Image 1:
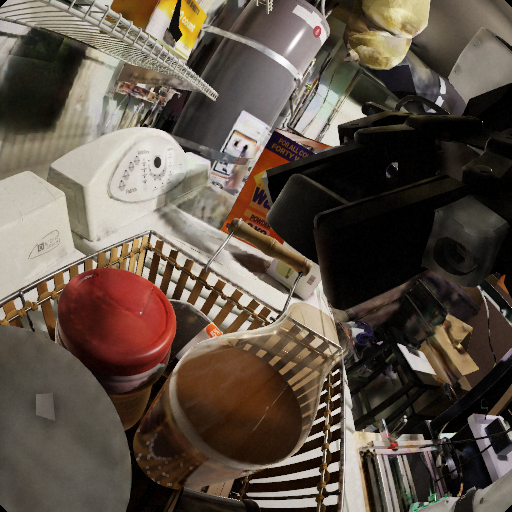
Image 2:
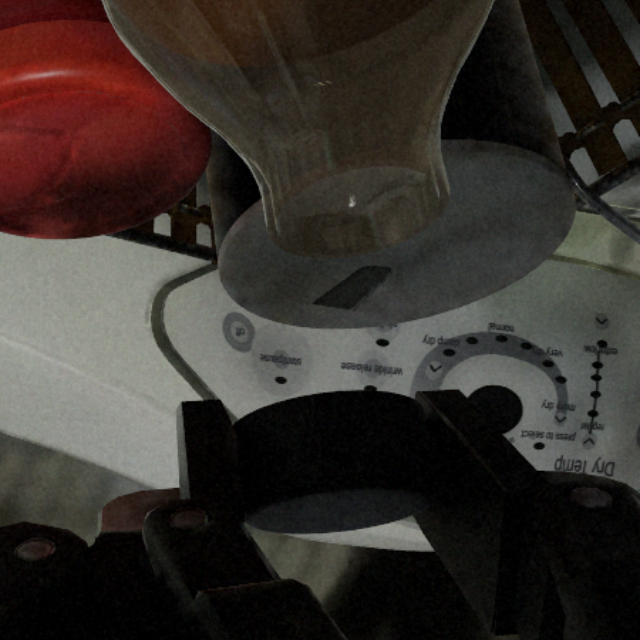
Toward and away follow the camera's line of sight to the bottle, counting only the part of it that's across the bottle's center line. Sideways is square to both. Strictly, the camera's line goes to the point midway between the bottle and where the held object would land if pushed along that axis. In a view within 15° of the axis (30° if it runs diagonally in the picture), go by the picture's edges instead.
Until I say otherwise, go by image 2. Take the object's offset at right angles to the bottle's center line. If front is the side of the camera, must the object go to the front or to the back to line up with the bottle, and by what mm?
To the front, 18 mm.

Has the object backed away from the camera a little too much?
Yes

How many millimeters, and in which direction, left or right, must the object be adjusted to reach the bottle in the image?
9 mm, right

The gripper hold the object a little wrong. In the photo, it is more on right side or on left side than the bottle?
Left side
